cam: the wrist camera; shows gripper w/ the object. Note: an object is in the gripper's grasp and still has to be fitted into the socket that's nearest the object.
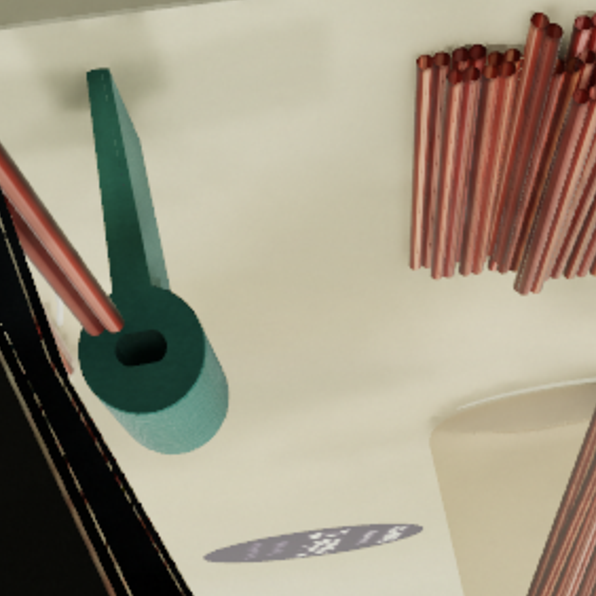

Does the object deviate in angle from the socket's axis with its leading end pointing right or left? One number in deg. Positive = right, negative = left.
1
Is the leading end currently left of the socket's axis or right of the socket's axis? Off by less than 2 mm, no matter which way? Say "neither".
Left
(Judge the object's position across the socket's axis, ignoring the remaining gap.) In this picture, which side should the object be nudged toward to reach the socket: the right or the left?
It should be nudged toward the right.
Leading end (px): (104, 324)
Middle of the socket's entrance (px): (140, 348)
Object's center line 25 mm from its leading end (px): (69, 277)
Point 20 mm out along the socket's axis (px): (120, 316)
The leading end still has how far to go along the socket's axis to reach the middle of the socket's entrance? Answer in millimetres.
Can't tell exactly when looking along the axis: about 0 to 18 mm. A look from the side would help.
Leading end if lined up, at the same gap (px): (126, 326)
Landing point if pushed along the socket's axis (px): (120, 346)
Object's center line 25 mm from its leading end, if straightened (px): (73, 279)
